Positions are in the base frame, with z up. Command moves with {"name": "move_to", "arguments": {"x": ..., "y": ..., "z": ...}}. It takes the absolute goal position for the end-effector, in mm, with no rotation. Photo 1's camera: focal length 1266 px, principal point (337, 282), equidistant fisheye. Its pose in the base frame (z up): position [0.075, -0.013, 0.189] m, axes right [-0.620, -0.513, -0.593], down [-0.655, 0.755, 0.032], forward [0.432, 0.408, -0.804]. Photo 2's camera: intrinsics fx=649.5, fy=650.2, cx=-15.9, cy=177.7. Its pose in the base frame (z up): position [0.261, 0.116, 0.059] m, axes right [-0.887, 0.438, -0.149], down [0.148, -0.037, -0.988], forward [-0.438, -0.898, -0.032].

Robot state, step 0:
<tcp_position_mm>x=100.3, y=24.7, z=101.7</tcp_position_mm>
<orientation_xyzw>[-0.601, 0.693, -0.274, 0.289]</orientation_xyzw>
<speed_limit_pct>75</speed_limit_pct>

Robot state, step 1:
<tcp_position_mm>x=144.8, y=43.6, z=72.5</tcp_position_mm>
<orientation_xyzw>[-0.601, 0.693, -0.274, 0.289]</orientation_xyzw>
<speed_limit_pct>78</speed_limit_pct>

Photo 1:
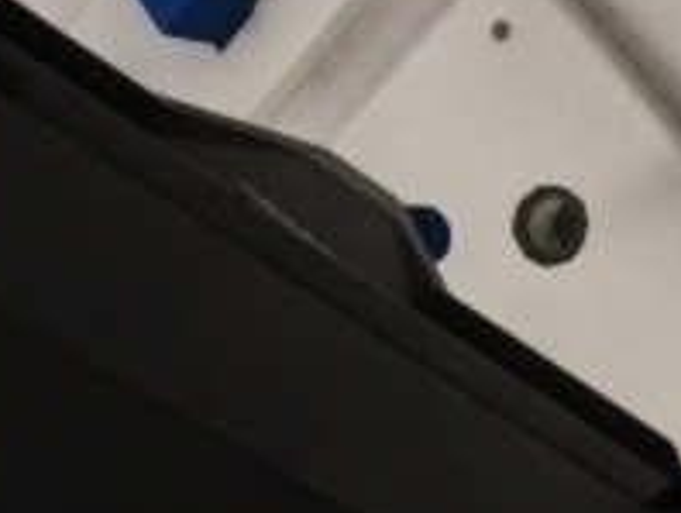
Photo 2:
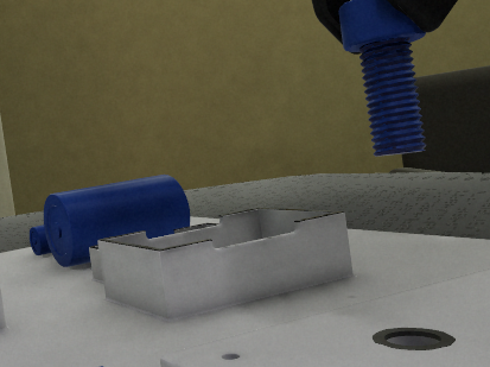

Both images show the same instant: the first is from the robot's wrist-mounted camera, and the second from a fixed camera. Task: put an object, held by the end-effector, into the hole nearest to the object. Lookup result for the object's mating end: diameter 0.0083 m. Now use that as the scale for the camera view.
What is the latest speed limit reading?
78%
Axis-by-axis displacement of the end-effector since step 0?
x=44.5, y=18.9, z=-29.2
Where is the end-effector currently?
x=144.8, y=43.6, z=72.5
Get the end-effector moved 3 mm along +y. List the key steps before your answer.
Now at x=144.8, y=43.6, z=72.5
Move by x=0.0, y=3.0, z=0.0
x: 144.8 + 0.0 = 144.8
y: 43.6 + 3.0 = 46.6
z: 72.5 + 0.0 = 72.5
=> {"name": "move_to", "arguments": {"x": 144.8, "y": 46.6, "z": 72.5}}
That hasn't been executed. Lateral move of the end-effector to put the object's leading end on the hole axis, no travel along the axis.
{"name": "move_to", "arguments": {"x": 144.7, "y": 41.4, "z": 72.5}}
